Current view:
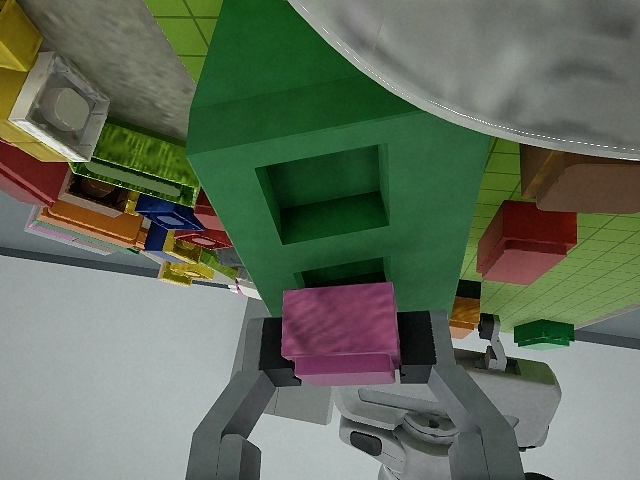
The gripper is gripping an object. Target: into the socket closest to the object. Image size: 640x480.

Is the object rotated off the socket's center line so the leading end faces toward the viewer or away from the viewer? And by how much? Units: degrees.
Toward, 10 deg
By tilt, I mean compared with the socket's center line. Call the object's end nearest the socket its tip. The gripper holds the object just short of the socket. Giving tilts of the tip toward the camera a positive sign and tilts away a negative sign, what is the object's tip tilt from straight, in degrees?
+10°
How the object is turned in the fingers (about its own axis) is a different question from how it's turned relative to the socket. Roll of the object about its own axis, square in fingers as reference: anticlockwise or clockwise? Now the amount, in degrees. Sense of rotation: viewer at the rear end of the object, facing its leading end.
Anticlockwise, 5 deg
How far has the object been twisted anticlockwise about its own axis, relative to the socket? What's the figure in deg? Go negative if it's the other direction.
5
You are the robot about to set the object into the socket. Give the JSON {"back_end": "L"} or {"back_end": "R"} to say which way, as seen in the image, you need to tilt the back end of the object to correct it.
{"back_end": "R"}
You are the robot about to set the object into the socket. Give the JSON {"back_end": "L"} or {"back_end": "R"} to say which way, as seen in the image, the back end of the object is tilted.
{"back_end": "L"}
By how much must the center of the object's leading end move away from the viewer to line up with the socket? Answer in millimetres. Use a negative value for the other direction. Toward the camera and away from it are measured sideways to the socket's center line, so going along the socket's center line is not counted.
12
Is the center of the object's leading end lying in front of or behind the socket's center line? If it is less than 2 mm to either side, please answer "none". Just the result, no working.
In front
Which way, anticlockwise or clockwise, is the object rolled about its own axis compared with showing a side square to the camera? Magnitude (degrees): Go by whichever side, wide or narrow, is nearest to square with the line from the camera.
Anticlockwise, 9 deg
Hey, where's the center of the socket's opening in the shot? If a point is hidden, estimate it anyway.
(346, 288)
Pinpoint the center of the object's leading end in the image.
(345, 301)
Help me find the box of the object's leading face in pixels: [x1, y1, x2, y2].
[282, 281, 398, 318]
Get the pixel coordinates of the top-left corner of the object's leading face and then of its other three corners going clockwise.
(282, 289), (392, 281), (398, 312), (308, 318)
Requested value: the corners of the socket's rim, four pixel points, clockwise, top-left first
(292, 273), (390, 255), (391, 301), (308, 316)
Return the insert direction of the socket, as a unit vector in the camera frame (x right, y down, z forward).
[-0.12, -0.80, 0.59]
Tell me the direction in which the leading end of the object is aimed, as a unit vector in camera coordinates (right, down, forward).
[-0.01, -0.90, 0.43]
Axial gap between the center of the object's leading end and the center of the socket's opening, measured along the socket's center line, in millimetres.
12 mm
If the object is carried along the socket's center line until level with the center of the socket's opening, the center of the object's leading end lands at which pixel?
(339, 270)
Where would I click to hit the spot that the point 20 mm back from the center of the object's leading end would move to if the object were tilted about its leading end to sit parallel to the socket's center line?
(355, 362)
